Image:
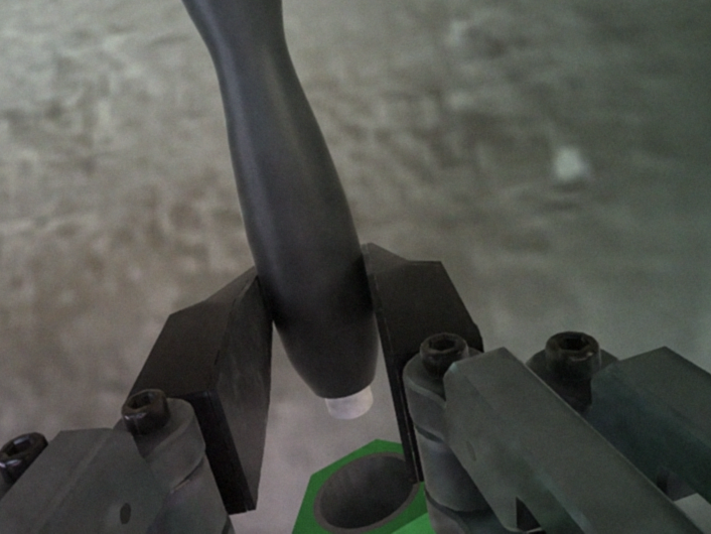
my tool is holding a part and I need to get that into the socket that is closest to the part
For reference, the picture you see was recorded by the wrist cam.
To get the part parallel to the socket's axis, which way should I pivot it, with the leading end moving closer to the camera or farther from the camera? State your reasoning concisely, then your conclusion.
If it were straight, the part would be seen about 62° from end-on
It's seen about 56° from end-on
Its rear end leans 62 - 56 = 6° closer to the camera, so its leading end points farther from the camera
Answer: closer
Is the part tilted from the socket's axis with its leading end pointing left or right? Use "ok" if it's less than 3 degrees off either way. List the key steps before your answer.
Leading end at (351, 406)
50 mm back along its center line: (291, 198)
If it were straight, that would be at (265, 202)
The difference has a component of 25.0 px right
At about 4.93 px/mm, that's 25.0 / 4.93 = 5.1 mm
Its rear end leans asin(5.1 / 50) = 6° that way, so its leading end points left
Answer: left
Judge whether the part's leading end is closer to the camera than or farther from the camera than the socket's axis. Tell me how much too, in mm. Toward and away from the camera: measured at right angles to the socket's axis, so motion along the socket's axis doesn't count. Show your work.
Leading end at (351, 406), socket at (366, 489)
Gap along the axis ≈ 17.9 mm
Pushed straight in, it lands at (378, 471)
Its miss has a component of 11.7 px farther from the camera
Scale that way ≈ 2.67 px/mm
Offset = 11.7 / 2.67 = 4.4 mm
Answer: farther, 4.4 mm
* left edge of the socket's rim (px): (320, 511)
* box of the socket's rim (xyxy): [320, 456, 414, 528]
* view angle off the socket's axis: 55 degrees
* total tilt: 9 degrees
